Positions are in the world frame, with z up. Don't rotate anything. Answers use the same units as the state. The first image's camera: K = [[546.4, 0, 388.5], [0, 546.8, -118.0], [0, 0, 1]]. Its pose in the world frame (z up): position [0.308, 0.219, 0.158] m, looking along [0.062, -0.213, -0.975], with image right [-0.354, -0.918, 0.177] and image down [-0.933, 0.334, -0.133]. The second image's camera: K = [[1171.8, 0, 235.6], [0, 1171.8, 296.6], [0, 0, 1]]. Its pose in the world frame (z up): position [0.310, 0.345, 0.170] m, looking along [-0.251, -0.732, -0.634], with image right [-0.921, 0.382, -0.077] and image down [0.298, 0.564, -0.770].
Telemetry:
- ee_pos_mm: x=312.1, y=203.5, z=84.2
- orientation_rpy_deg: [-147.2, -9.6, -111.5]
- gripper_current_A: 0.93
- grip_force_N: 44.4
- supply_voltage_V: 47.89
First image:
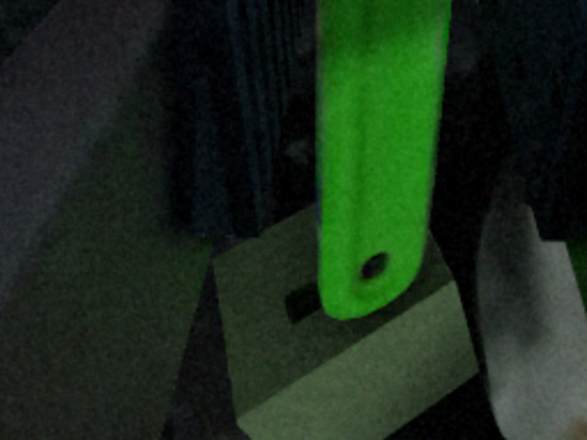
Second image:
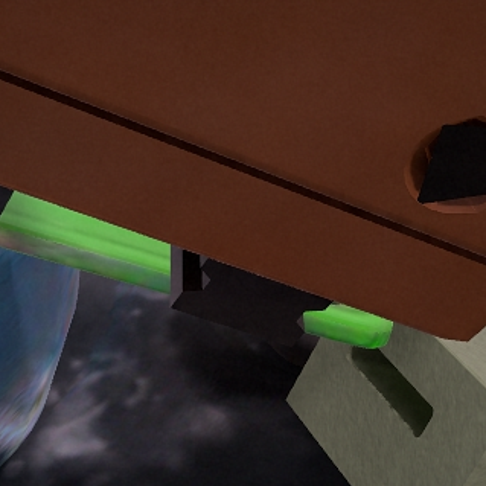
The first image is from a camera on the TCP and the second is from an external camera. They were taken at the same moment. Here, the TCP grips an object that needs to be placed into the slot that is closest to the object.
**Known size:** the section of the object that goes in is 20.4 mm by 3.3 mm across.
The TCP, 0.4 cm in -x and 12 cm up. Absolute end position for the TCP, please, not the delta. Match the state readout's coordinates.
x=308.1, y=203.5, z=204.2
